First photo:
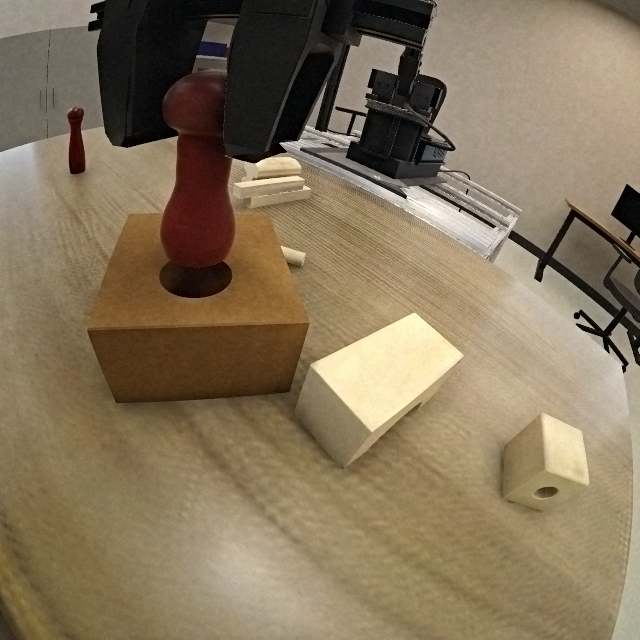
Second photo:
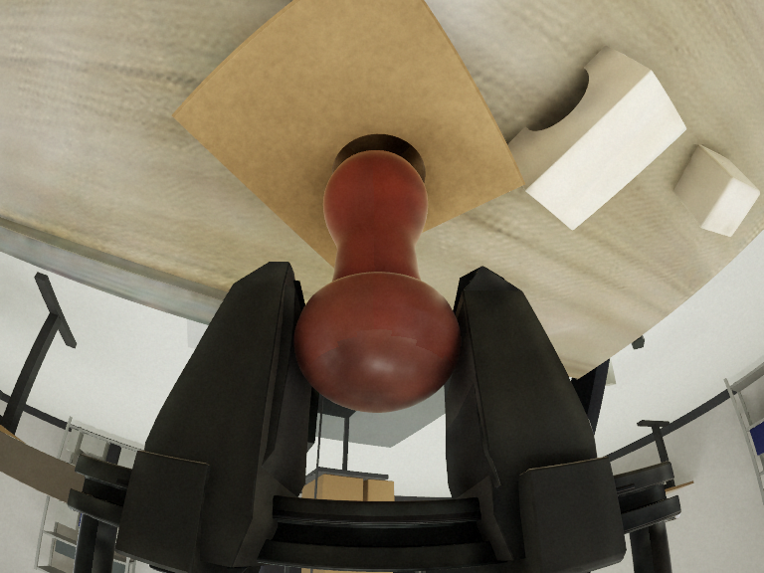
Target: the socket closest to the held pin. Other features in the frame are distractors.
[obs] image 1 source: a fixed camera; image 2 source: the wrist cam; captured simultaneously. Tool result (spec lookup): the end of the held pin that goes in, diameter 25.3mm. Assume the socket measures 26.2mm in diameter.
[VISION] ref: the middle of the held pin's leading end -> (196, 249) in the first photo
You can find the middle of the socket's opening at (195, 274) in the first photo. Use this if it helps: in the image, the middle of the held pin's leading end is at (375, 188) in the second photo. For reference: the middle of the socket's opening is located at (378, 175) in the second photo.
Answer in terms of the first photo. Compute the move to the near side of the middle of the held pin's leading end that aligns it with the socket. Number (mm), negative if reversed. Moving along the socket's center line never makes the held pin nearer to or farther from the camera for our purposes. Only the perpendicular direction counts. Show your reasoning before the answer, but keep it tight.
The first photo: leading end at (196, 249), socket at (195, 274)
The second photo: leading end at (375, 188), socket at (378, 175)
Let g be the gap along the axis, d the offset away from the first photo's camera, and s the offset to the right in the first photo
s ≈ 0.3 mm
In the first photo it looks 8.5 mm out along the axis: 0.81 g + 0.58 d = 8.5
In the second photo it looks 3.3 mm out along the axis: 0.52 g - 0.7 d - 0.49 s = 3.3
Solving: g = 9.2 mm, d = 1.9 mm
Final answer: 1.9
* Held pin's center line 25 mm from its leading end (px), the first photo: (202, 179)
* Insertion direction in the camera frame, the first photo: [-0.23, 0.72, 0.65]
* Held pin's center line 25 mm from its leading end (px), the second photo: (376, 254)
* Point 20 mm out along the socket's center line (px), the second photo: (378, 219)
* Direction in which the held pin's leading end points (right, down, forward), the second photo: [-0.02, -0.74, 0.67]
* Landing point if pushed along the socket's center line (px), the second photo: (375, 170)
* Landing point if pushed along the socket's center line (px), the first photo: (196, 271)
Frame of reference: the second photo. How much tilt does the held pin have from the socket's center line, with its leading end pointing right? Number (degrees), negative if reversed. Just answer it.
-1
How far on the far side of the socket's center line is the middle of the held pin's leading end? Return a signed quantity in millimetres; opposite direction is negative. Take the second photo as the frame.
-1.7
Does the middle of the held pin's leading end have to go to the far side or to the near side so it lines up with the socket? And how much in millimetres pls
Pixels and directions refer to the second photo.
1.7 mm to the far side
